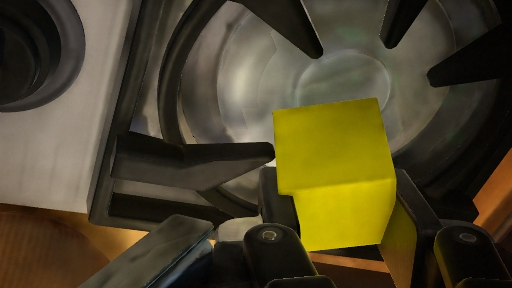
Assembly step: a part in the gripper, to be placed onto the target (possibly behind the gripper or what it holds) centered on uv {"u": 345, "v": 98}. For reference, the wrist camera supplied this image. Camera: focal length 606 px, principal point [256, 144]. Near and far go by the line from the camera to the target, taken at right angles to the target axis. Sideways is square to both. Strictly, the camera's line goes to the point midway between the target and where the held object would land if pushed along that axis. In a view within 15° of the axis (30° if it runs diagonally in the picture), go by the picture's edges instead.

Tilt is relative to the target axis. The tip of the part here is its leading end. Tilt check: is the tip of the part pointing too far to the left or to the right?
right
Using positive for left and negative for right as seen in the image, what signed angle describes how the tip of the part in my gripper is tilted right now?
-10°
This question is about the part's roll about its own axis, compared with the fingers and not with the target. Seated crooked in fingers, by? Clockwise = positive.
-12°
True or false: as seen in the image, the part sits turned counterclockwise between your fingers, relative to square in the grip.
True
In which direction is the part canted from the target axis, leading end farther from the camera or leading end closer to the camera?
Closer
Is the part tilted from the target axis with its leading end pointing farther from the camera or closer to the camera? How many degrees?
6° closer
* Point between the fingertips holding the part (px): [330, 193]
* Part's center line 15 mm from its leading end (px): [333, 177]
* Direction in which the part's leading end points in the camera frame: [-0.03, -0.75, 0.66]
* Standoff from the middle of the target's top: 16.0 mm
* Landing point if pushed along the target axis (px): [315, 106]
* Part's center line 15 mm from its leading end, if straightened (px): [340, 170]
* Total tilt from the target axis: 12°
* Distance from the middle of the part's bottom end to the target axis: 9.8 mm
